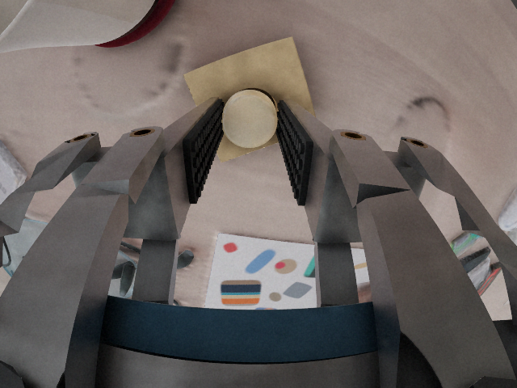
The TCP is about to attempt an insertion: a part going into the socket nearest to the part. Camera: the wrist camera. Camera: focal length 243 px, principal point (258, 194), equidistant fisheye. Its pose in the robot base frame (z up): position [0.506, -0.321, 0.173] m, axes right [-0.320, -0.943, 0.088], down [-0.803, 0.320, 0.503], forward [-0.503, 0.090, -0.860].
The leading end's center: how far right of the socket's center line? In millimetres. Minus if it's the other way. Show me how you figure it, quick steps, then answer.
Leading end at (249, 115), socket at (252, 114)
Gap along the axis ≈ 1.3 mm
Pushed straight in, it lands at (249, 114)
Its miss has a component of 2.7 px left
Scale that way ≈ 1.73 px/mm
Offset = 2.7 / 1.73 = 1.6 mm
Answer: -1.6

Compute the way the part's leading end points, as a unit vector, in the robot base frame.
[0.00, -0.07, -1.00]

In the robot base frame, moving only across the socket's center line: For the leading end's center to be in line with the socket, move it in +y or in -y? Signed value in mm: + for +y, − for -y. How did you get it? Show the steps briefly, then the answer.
Move right ≈ 1.6 mm, along [-0.32, -0.95, 0.00]
Move down in the image ≈ -0.3 mm, along [-0.95, 0.32, 0.00]
y: 1.6 × -0.95 + -0.3 × 0.32 = -1.6 mm
Answer: -1.6

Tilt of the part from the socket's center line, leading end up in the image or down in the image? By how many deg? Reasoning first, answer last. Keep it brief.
Leading end at (249, 115)
10 mm back along its center line: (249, 119)
If it were straight, that would be at (250, 118)
The difference has a component of 0.5 px down in the image
At about 1.8 px/mm, that's 0.5 / 1.8 = 0.3 mm
Its tail end leans asin(0.3 / 10) = 2° that way, so its leading end points up in the image
Answer: 2° up

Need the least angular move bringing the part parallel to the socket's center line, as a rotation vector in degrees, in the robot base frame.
[4, 0, 0]

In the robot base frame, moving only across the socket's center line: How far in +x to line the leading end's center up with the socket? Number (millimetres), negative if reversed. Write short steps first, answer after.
Move right ≈ 1.6 mm, along [-0.32, -0.95, 0.00]
Move down in the image ≈ -0.3 mm, along [-0.95, 0.32, 0.00]
x: 1.6 × -0.32 + -0.3 × -0.95 = -0.2 mm
Answer: -0.2

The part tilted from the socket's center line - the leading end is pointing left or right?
Right

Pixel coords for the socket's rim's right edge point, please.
(278, 113)

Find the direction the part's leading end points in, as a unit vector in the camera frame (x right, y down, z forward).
[-0.02, -0.53, 0.85]

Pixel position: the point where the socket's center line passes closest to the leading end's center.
(252, 114)
